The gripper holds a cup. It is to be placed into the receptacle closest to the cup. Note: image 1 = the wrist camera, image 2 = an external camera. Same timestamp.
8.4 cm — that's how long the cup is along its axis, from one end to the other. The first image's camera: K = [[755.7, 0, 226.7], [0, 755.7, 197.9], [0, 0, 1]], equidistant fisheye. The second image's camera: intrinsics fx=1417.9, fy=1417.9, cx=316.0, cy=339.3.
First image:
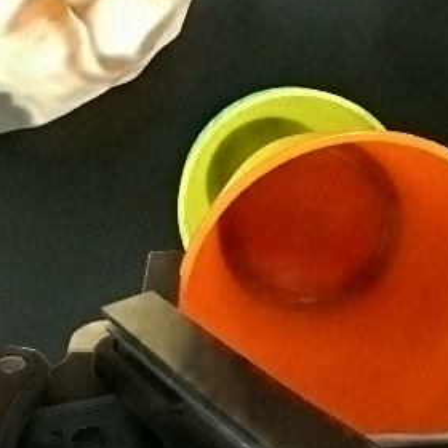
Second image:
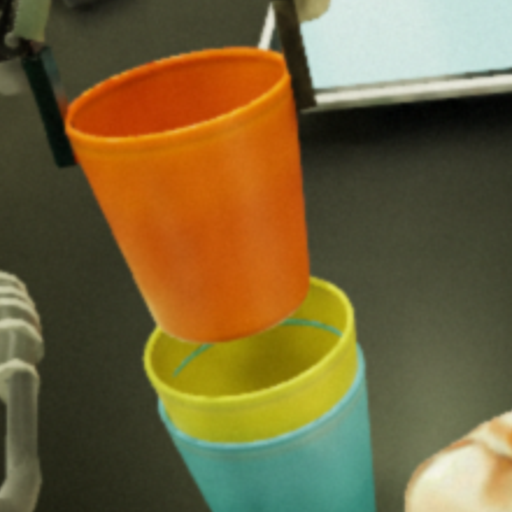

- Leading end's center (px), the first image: (309, 222)
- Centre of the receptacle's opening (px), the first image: (298, 209)
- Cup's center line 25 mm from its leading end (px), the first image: (321, 244)
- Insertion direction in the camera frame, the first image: [-0.05, -0.12, 0.99]
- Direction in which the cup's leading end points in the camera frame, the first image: [-0.03, -0.20, 0.98]
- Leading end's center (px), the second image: (235, 309)
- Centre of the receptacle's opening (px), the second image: (247, 333)
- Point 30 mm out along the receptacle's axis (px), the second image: (227, 263)
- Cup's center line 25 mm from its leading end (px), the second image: (218, 247)
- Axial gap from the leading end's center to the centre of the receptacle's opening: 9 mm
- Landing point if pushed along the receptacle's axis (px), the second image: (241, 330)
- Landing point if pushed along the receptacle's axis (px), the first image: (304, 218)
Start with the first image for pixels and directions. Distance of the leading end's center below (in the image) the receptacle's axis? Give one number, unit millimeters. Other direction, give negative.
3
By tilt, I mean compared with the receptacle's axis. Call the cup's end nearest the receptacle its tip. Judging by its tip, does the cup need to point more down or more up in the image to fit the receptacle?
down
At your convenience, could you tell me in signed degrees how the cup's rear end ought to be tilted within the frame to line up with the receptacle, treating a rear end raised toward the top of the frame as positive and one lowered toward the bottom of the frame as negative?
+4.8°
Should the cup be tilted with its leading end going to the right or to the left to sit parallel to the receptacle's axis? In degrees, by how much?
1.0° left
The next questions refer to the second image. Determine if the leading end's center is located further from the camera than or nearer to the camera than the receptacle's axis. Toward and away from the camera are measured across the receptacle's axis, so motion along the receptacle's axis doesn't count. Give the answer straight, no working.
Further
